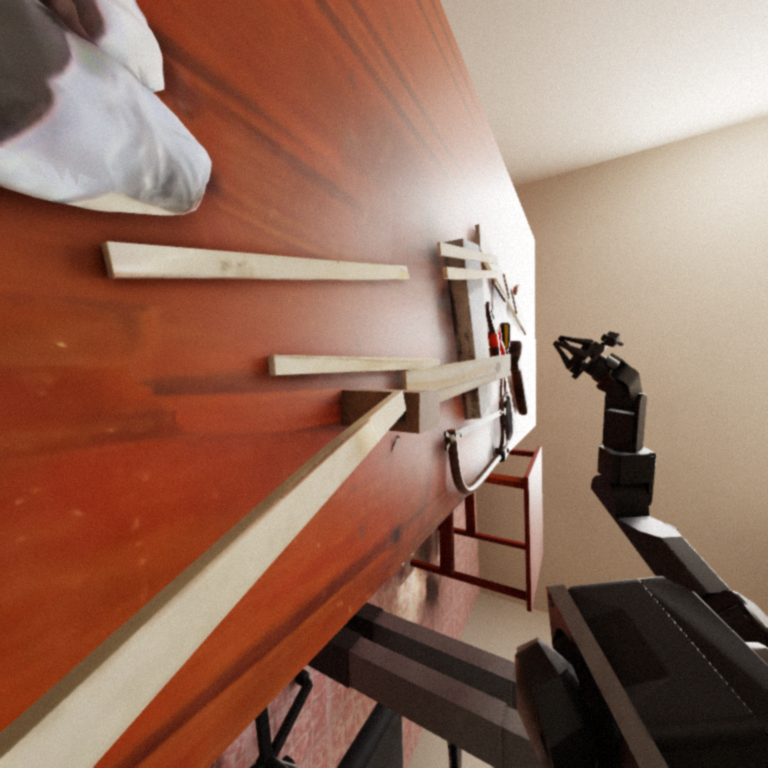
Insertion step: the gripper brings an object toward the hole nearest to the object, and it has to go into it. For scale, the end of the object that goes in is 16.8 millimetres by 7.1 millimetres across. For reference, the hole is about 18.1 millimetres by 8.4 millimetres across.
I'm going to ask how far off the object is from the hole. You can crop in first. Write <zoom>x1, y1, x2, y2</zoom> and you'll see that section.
<zoom>340, 360, 440, 460</zoom>
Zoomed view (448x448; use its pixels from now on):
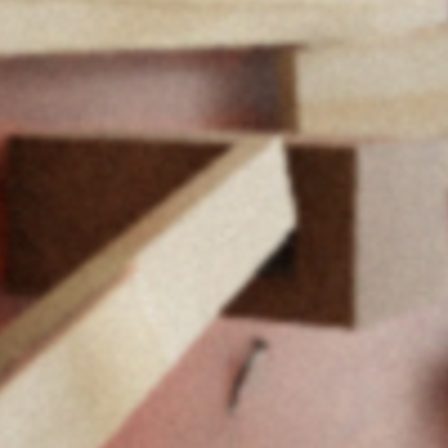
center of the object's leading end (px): (272, 179)
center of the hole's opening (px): (274, 229)
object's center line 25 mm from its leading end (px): (220, 231)
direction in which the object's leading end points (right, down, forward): [0.37, -0.28, 0.89]
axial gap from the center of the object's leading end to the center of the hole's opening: 15.0 mm
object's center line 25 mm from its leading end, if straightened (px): (196, 188)
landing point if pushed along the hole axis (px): (312, 174)

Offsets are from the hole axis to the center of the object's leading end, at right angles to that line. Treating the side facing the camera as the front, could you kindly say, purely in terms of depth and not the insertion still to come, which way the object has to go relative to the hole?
Toward the back

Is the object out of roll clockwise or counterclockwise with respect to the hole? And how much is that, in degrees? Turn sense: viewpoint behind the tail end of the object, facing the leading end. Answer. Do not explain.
4° counterclockwise

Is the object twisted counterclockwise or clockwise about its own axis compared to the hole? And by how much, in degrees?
4° counterclockwise

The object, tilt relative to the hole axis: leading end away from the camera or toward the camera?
away
